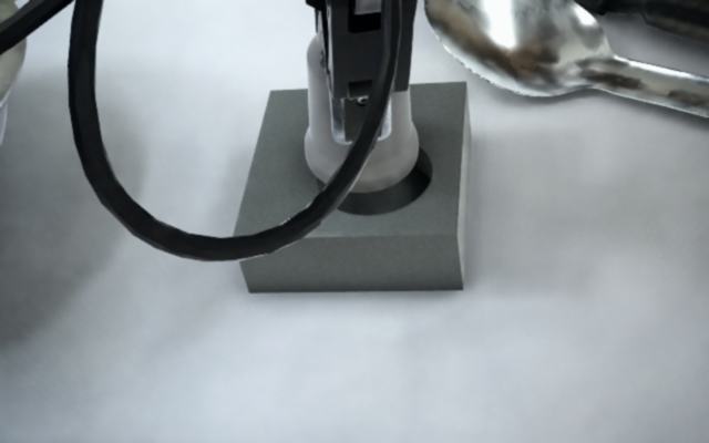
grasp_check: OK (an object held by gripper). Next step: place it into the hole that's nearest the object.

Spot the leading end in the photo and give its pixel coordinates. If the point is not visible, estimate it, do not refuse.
(361, 152)
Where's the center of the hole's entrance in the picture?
(374, 174)
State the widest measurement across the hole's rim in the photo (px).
117
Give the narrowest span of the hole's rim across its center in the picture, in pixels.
78
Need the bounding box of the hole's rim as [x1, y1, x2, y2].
[316, 136, 432, 215]
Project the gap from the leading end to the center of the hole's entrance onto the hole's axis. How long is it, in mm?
5 mm
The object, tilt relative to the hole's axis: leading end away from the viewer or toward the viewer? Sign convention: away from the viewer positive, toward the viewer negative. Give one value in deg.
+6
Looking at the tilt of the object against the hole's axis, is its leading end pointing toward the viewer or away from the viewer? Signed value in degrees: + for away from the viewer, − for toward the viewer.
+6
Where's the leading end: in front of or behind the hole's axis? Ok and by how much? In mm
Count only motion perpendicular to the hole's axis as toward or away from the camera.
9 mm behind
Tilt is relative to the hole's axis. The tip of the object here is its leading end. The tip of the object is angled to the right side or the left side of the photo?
It is angled to the left side.
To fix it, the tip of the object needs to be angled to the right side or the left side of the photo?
It needs to be angled to the right side.
